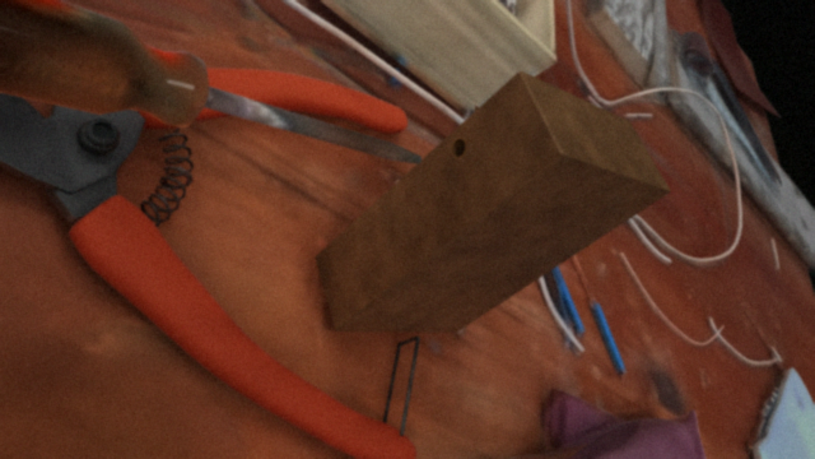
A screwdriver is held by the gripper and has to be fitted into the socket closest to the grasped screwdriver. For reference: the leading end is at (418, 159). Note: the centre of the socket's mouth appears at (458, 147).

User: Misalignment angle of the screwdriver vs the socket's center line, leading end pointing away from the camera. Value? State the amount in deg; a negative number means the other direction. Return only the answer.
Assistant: 1

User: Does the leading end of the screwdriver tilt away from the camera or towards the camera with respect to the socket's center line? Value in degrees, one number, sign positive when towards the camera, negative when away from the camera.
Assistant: -1

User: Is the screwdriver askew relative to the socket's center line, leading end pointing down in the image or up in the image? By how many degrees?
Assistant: Down, 1°

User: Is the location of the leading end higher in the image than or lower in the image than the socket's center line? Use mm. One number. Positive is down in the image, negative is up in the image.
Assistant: 6.2

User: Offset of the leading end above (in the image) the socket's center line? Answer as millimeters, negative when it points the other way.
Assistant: -6.2

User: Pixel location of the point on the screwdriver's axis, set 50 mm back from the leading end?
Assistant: (262, 115)

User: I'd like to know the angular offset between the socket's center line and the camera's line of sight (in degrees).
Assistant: 43°

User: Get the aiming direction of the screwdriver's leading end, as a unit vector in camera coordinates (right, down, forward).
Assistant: [0.69, 0.12, 0.71]

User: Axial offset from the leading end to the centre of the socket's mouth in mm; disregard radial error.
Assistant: 14.8 mm

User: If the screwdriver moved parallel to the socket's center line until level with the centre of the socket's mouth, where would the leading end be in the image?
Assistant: (454, 169)

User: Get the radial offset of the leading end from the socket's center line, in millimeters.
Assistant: 6.2 mm
